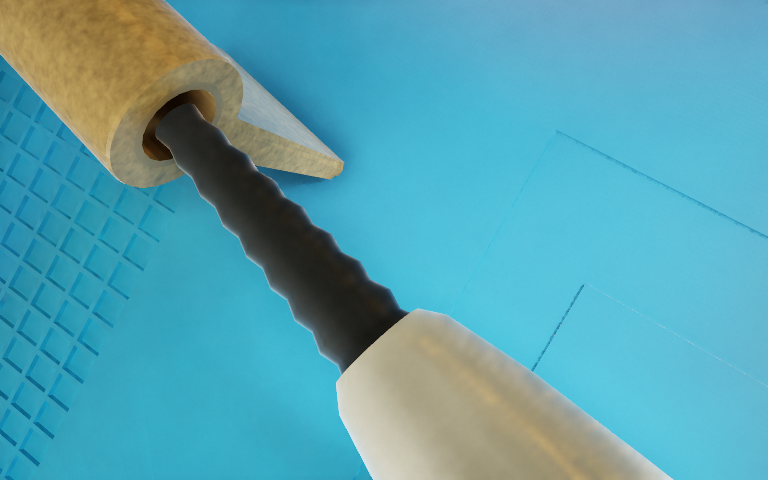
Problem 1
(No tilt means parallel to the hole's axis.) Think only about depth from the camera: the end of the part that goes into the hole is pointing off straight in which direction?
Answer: Toward the camera
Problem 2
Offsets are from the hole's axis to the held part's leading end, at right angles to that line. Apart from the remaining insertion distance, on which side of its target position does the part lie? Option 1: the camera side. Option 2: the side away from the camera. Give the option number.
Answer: 1
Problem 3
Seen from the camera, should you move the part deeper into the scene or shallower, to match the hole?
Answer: Deeper
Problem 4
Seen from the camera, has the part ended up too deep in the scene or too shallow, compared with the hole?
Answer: Too shallow
